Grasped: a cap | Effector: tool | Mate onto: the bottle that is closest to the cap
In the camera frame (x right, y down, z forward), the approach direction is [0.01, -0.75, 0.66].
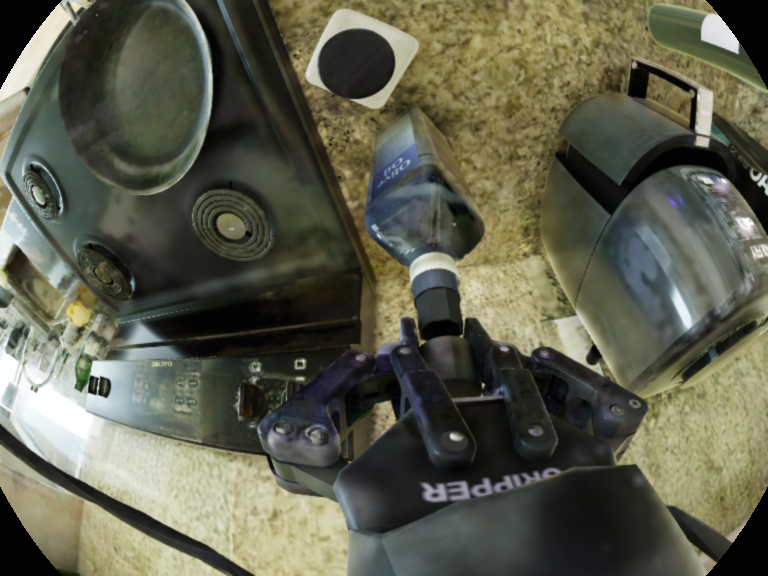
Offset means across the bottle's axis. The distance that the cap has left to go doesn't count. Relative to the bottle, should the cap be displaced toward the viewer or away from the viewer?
Away from the viewer

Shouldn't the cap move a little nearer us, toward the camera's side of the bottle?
No

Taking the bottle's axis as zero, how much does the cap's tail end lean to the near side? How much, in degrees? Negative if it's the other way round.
11

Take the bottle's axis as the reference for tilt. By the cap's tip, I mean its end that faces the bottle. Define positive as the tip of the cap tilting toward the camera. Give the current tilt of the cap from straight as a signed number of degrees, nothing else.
-11
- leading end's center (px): (444, 356)
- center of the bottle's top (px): (441, 331)
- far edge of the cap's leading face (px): (446, 373)
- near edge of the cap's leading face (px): (441, 335)
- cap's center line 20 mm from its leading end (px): (448, 388)
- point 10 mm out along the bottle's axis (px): (443, 347)
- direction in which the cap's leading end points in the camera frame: [0.03, -0.61, 0.79]
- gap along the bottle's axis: 17.0 mm
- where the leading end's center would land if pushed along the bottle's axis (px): (441, 329)
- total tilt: 11 degrees
